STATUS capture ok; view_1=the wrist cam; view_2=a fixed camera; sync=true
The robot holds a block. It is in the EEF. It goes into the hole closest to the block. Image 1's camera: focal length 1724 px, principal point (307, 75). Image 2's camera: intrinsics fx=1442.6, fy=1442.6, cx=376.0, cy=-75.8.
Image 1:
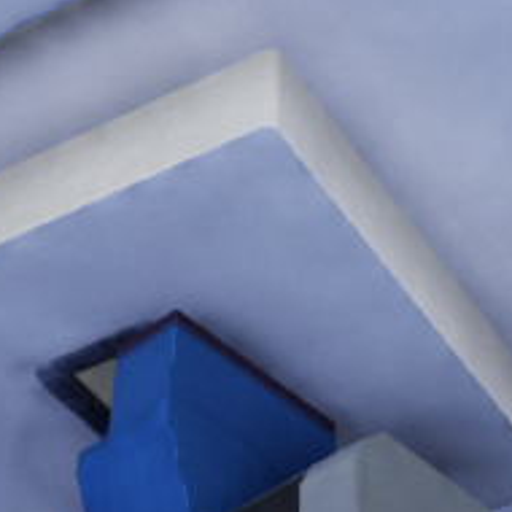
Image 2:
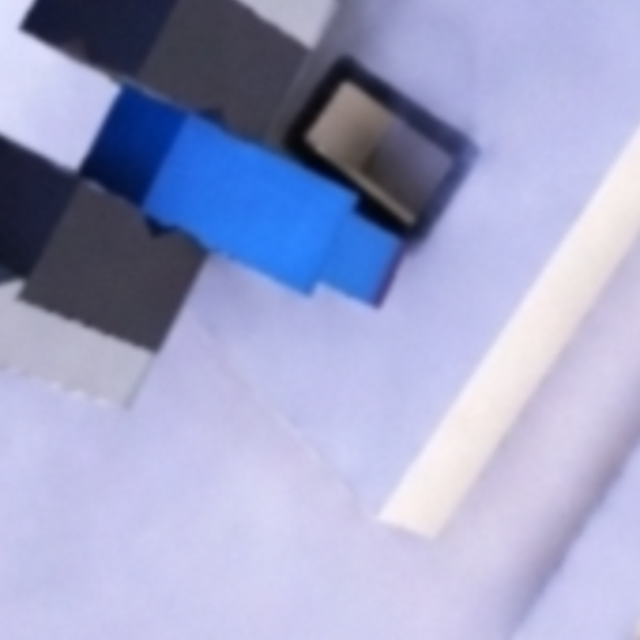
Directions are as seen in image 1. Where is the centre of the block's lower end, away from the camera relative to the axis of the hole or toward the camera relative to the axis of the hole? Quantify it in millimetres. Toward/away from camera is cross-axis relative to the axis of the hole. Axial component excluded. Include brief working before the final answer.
Image 1: leading end at (228, 386), hole at (172, 426)
Image 2: leading end at (328, 244), hole at (374, 147)
Let g be the gap along the axis, d the offset away from image 1's camera, and s the offset to the right in image 1
s ≈ 4.4 mm
In image 1 it looks -3.4 mm out along the axis: 0.78 g + 0.62 d - 0.01 s = -3.4
In image 2 it looks 9.9 mm across the axis (down is positive): -0.63 d + 0.78 s = 9.9
Solving: g = 3.9 mm, d = -10.3 mm
Answer: Toward, 10.3 mm
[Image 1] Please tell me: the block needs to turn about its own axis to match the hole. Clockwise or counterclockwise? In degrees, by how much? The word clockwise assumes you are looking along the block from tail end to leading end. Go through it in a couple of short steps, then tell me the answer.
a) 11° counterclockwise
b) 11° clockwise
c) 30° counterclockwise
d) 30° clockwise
Across its leading end, its midline runs from (146, 327) to (306, 441)
Matched to the hole, that would run from (164, 317) to (288, 450)
So it's rolled about 11° counterclockwise
Answer: b
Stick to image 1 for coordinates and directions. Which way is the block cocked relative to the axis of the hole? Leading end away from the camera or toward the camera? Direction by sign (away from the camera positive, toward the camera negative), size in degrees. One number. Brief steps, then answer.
If it were straight, the block would be seen about 50° from end-on
It's seen about 49° from end-on
Its tail end leans 50 - 49 = 1° toward the camera, so its leading end points away from the camera
Answer: 1
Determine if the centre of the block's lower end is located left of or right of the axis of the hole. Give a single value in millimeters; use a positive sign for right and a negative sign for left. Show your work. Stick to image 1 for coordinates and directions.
Leading end at (228, 386), hole at (172, 426)
Gap along the axis ≈ 4.0 mm
Pushed straight in, it lands at (230, 348)
Its miss has a component of 53.1 px right
Scale that way ≈ 12.13 px/mm
Offset = 53.1 / 12.13 = 4.4 mm
Answer: 4.4
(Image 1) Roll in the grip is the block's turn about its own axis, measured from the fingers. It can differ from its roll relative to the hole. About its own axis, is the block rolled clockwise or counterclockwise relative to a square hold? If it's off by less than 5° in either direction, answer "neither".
neither
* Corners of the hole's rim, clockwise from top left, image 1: (67, 376), (145, 345), (271, 474), (196, 502)
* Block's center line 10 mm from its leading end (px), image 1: (225, 489)
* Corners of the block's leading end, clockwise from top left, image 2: (281, 184), (410, 243), (379, 310), (252, 244)
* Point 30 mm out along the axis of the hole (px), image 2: (170, 18)
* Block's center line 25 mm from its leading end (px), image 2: (143, 150)
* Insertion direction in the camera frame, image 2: [0.58, 0.47, 0.66]
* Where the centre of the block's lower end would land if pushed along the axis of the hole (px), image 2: (353, 257)
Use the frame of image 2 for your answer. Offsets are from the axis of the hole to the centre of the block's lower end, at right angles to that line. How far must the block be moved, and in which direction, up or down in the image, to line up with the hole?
10.2 mm up
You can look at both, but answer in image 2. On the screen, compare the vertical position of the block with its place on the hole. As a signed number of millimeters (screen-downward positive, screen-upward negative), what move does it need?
-10.2 mm
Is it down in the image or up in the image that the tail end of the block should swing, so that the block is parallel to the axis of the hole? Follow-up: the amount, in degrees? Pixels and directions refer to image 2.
Up, 1°
